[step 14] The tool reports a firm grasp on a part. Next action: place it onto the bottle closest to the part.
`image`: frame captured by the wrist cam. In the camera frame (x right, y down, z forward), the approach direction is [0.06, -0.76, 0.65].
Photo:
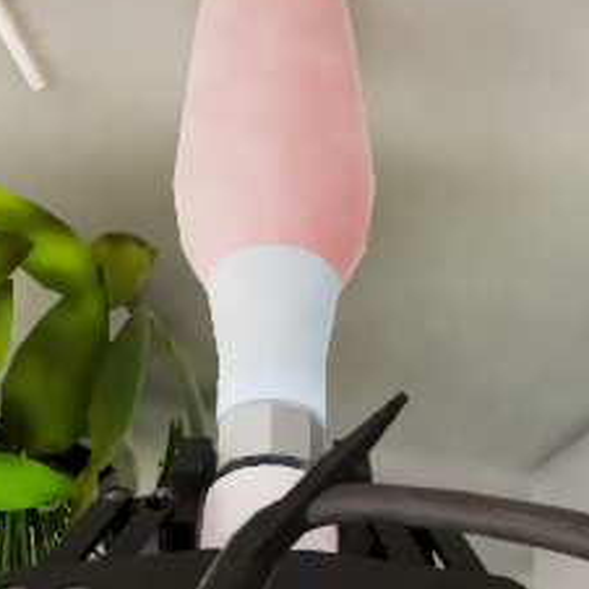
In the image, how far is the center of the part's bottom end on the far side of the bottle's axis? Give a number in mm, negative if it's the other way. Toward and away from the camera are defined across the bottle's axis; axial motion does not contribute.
2.0

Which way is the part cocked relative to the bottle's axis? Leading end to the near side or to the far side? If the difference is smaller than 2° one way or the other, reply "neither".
far side

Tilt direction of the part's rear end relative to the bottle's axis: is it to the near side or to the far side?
near side

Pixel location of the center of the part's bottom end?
(270, 506)

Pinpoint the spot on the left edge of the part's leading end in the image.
(205, 504)

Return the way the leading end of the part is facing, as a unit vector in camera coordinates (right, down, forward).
[0.08, -0.56, 0.82]

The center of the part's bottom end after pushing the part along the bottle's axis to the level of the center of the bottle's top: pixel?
(271, 479)
